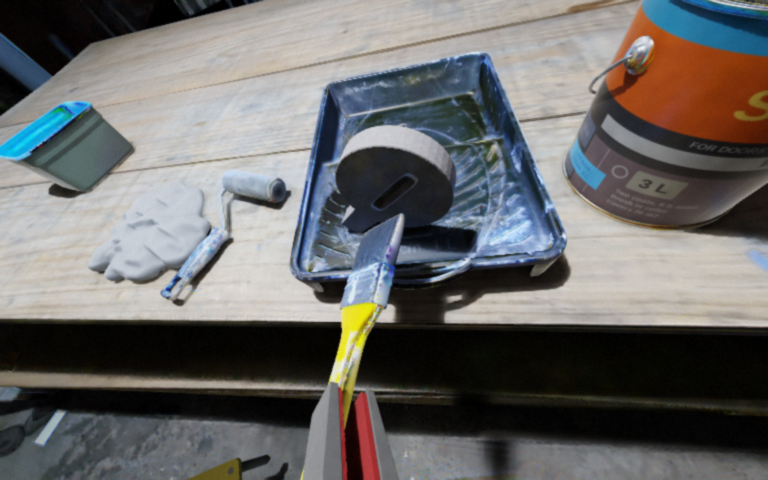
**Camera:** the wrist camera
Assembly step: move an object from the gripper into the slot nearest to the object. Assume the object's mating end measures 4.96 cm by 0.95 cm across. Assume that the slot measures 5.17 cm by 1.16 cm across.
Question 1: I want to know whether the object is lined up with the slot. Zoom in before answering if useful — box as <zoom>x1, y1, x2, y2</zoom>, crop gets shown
<zoom>180, 100, 520, 440</zoom>
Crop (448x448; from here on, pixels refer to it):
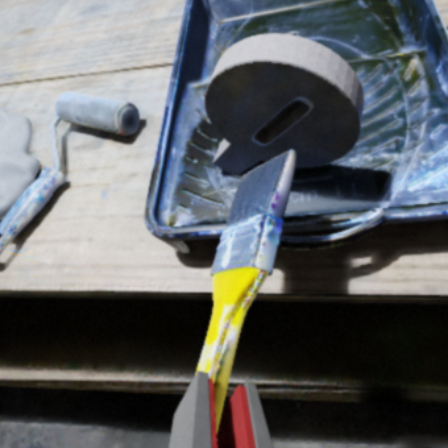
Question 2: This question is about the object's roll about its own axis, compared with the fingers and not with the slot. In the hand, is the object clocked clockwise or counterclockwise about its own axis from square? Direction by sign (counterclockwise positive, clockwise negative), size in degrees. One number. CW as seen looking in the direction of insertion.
-11.0
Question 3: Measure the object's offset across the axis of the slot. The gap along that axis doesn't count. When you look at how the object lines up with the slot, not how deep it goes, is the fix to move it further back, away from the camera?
No
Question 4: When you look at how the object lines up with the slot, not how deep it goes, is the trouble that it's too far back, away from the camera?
Yes
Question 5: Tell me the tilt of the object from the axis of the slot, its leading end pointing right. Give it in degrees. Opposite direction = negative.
-1.1
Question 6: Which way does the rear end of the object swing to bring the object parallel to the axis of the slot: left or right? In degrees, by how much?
left, 1.1°
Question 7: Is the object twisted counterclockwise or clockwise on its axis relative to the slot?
clockwise
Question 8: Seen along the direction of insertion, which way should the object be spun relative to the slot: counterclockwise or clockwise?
It should be spun counterclockwise.
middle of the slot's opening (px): (279, 124)
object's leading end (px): (267, 164)
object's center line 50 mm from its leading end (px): (247, 242)
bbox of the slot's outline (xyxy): [254, 100, 309, 143]
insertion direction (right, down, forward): [0.24, -0.85, 0.47]
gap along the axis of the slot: 24 mm
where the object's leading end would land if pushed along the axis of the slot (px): (276, 132)
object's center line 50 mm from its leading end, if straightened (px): (244, 243)
